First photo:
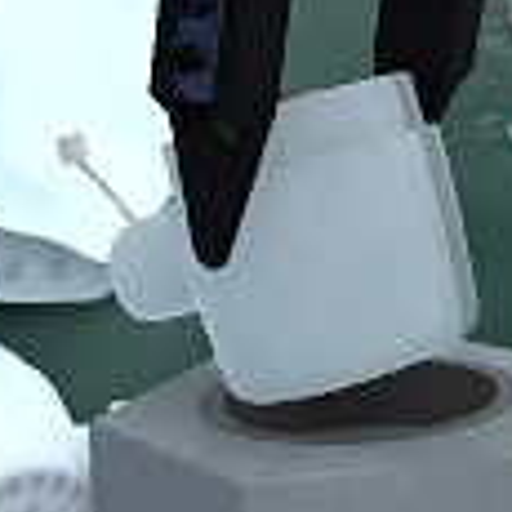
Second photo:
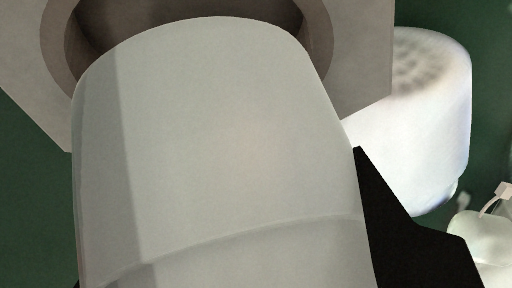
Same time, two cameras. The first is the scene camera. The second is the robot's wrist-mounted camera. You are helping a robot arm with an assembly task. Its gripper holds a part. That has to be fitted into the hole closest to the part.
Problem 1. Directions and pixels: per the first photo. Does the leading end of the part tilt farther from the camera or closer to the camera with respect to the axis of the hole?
closer
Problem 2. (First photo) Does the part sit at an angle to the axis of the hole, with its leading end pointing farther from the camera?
no
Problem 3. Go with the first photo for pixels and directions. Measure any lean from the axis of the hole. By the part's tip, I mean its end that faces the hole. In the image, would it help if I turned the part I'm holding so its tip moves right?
No
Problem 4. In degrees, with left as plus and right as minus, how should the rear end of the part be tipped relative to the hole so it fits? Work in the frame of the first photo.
-14°
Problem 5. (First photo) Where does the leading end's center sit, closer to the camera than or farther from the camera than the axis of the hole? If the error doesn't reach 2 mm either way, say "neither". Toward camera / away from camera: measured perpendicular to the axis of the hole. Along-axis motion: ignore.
neither
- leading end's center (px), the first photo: x=360, y=362
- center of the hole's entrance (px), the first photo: x=361, y=393
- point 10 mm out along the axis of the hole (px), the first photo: x=360, y=345
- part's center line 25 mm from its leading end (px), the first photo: x=326, y=247
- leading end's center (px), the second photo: x=192, y=82
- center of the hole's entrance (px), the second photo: x=192, y=62
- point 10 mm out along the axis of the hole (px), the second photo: x=192, y=94
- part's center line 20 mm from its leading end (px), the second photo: x=211, y=161
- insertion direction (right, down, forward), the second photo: [-0.07, -0.84, 0.54]
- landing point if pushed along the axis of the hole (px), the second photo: x=192, y=62
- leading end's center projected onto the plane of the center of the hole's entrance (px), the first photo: x=361, y=393
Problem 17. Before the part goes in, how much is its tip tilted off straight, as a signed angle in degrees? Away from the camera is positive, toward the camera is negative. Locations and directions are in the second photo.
-9°
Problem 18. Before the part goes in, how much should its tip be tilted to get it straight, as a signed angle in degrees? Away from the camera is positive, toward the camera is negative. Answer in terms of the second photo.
+9°
